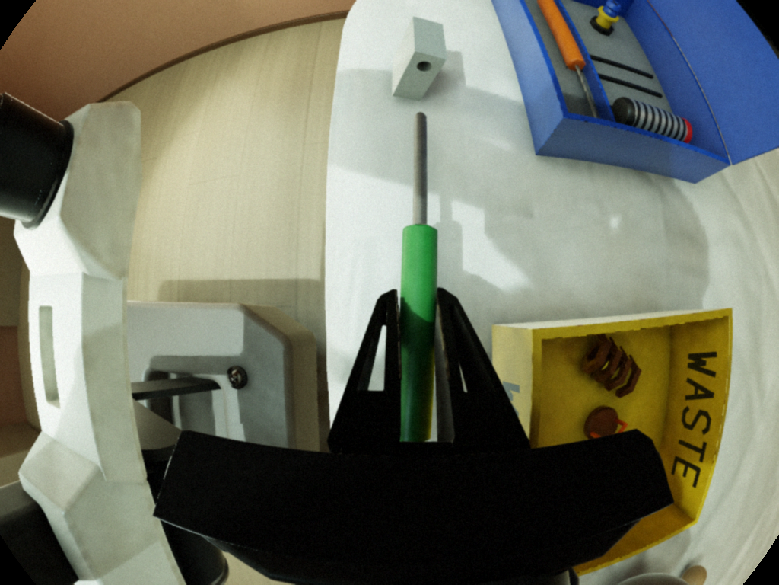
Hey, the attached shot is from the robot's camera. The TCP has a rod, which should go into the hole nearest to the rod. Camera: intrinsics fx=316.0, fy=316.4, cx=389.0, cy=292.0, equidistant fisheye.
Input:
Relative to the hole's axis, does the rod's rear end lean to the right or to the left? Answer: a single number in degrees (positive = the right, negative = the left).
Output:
-1

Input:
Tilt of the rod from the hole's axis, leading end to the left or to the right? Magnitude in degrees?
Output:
1° right

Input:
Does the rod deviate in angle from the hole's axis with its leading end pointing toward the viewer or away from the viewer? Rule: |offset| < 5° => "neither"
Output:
neither

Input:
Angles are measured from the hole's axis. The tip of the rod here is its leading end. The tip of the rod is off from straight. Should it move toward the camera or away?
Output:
toward
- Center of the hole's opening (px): x=424, y=66
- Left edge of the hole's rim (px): x=416, y=66
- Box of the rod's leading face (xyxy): [414, 110, 425, 117]
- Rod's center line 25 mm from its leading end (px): x=420, y=156
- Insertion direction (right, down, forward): [0.01, -1.00, 0.07]
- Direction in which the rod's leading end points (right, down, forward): [0.04, -0.99, 0.13]
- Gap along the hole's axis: 34 mm
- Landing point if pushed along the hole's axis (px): x=418, y=66
